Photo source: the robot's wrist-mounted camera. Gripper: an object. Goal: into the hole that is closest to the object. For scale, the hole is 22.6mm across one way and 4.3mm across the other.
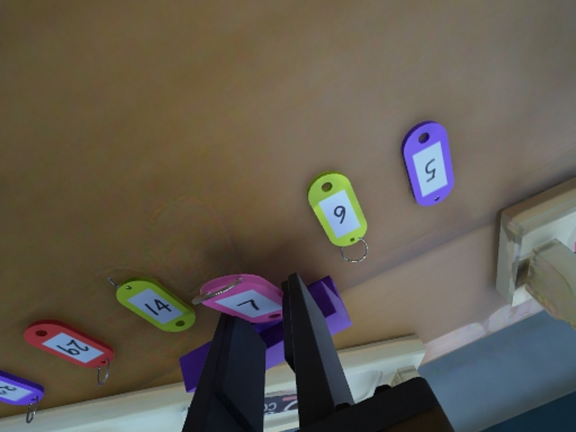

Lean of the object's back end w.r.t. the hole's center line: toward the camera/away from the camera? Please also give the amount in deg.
away, 3°
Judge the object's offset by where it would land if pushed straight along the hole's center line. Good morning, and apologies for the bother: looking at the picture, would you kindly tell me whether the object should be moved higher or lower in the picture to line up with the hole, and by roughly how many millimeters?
Lower, by 2.5 mm
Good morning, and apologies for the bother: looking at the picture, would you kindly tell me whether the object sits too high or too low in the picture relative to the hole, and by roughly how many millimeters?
Too high, by 2.5 mm
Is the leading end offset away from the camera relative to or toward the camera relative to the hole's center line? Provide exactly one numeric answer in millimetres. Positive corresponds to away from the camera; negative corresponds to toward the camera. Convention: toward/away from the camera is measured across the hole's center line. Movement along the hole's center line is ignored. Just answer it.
-4.7
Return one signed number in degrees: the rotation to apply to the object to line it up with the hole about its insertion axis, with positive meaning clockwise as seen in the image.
-12
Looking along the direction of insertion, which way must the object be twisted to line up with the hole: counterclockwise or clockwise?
counterclockwise
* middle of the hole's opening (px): x=273, y=319
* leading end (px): x=280, y=315
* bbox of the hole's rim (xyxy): [250, 302, 298, 336]
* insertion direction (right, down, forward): [0.32, 0.40, 0.86]
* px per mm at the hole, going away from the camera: 2.1
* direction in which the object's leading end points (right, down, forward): [0.36, 0.44, 0.82]
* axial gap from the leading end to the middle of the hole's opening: 6.5 mm
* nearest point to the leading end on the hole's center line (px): x=268, y=317
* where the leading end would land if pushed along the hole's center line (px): x=285, y=317
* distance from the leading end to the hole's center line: 5.3 mm
